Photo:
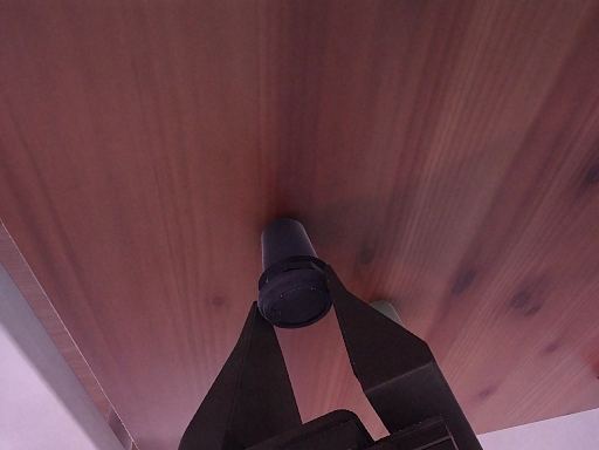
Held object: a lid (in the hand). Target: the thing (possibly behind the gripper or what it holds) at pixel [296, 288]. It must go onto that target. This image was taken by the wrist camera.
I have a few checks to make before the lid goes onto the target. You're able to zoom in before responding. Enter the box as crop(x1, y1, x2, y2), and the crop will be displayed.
crop(230, 230, 360, 360)
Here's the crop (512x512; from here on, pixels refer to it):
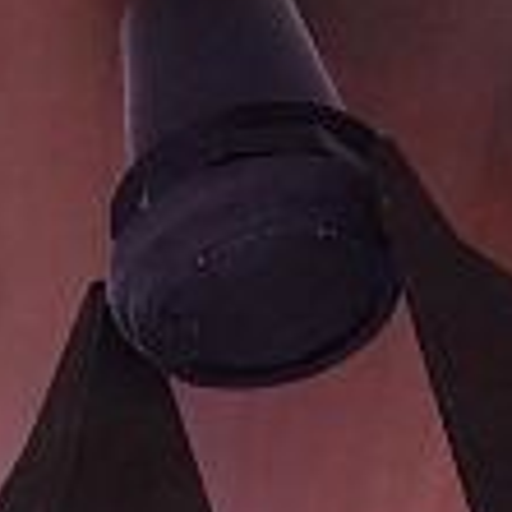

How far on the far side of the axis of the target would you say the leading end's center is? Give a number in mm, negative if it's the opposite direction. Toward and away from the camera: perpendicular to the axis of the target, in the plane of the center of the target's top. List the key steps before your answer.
Leading end at [259, 261], target at [259, 232]
Gap along the axis ≈ 5.7 mm
Pushed straight on, it lands at [250, 223]
Its miss has a component of 10.9 px to the near side
Scale that way ≈ 5.25 px/mm
Offset = 10.9 / 5.25 = 2.1 mm
So: -2.1

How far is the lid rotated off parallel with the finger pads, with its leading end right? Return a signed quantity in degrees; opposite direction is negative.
0

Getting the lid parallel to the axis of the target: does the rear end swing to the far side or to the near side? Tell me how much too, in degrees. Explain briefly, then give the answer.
If it were straight, the lid would be seen about 53° from end-on
It's seen about 52° from end-on
Its rear end leans 53 - 52 = 1° to the near side, so its leading end points to the far side
So: Far side, 1°

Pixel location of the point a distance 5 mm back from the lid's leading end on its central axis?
[267, 295]

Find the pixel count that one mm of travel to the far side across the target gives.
5.2

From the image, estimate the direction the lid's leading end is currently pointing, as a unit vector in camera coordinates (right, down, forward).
[-0.20, -0.63, 0.75]

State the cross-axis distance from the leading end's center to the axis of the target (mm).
2.3 mm
